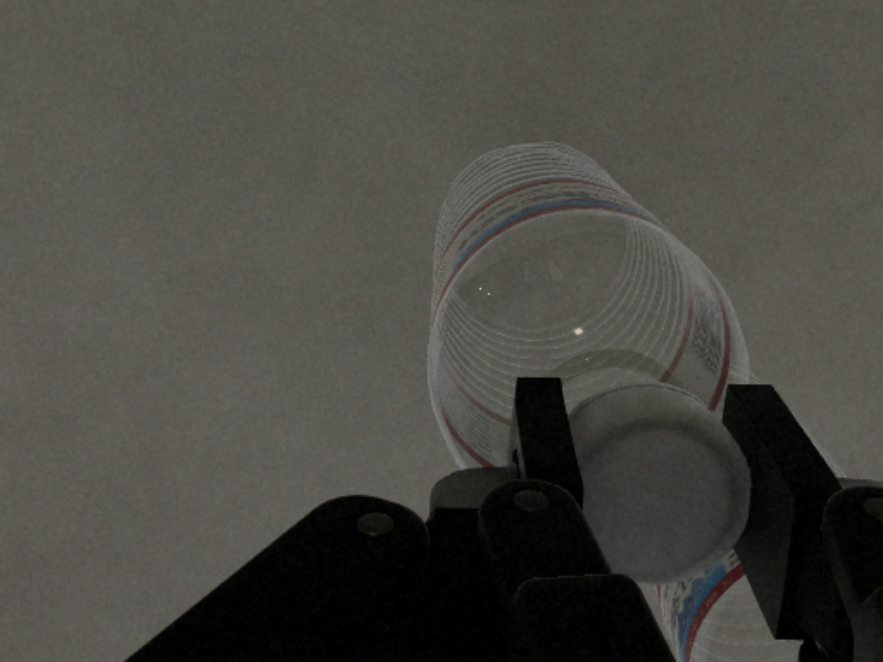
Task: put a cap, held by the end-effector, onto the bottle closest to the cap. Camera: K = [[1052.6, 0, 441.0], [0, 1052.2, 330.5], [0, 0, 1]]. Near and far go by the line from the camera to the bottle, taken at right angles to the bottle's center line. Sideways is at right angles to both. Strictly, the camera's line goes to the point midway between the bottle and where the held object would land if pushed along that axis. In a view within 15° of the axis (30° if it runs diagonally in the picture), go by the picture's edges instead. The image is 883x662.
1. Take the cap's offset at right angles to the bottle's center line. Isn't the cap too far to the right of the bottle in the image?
Yes

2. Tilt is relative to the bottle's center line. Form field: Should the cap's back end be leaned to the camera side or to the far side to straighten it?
The back end should be leaned 4° to the far side.

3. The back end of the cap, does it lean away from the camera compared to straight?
No
